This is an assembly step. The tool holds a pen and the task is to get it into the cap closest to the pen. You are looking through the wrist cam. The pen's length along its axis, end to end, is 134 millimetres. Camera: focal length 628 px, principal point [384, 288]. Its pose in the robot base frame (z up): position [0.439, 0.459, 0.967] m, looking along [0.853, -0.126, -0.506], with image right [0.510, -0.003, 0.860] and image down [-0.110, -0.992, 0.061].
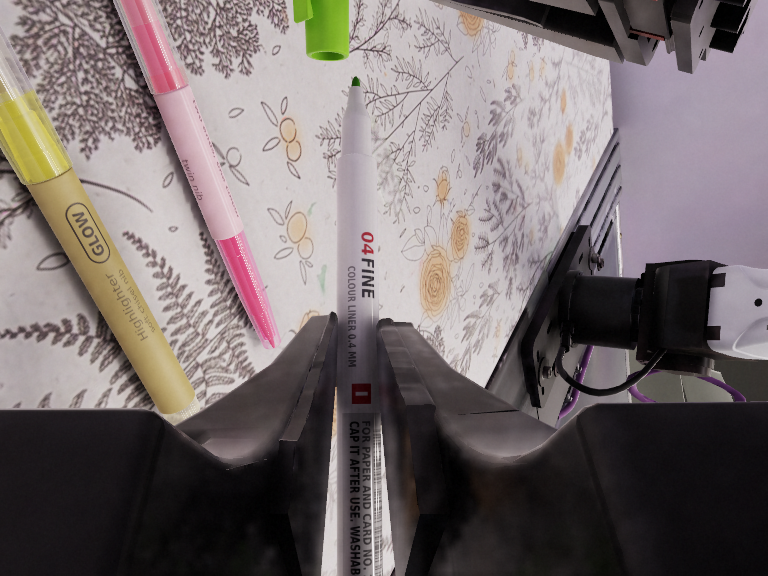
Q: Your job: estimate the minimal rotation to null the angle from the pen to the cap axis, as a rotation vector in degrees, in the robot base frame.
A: [10, 0, 16]
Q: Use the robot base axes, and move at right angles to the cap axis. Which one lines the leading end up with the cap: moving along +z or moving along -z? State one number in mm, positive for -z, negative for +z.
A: 6.2
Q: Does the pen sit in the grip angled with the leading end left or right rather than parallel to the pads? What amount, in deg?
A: 0 degrees
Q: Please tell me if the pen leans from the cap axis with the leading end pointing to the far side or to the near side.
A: far side
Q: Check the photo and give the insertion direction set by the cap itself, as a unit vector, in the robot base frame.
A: [0.00, 1.00, 0.00]
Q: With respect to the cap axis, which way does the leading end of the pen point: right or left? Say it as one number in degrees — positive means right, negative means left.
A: 0
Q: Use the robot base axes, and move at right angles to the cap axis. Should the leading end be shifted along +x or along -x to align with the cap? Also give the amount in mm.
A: 3.8 mm -x
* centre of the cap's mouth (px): [327, 55]
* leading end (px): [355, 76]
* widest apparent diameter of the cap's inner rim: 32 px
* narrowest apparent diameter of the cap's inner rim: 8 px
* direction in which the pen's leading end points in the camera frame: [-0.02, -0.98, 0.20]
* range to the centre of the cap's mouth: 17.4 cm
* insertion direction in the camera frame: [0.00, -0.99, -0.13]
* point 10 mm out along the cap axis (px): [328, 95]
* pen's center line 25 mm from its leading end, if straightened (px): [356, 173]
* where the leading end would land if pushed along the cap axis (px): [355, 55]
